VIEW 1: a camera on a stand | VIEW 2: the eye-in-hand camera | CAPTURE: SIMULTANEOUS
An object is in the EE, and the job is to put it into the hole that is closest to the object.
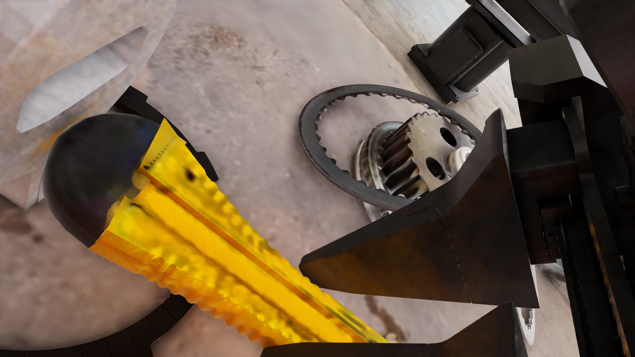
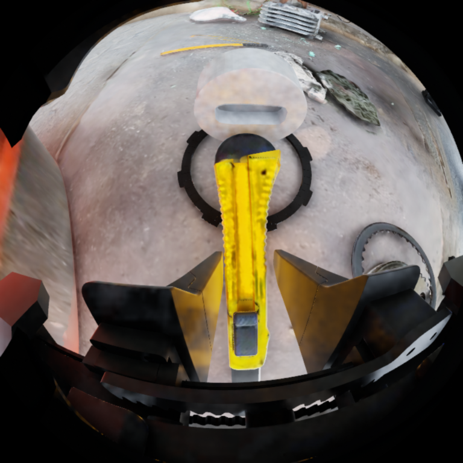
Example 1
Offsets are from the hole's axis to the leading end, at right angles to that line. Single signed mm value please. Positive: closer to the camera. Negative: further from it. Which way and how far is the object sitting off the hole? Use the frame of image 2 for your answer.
-20.4

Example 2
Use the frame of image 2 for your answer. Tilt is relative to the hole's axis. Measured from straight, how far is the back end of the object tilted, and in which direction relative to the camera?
3°, away from the camera

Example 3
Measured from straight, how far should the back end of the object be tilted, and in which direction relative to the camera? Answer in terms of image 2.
3°, toward the camera

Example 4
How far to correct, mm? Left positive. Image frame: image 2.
-4.8 mm
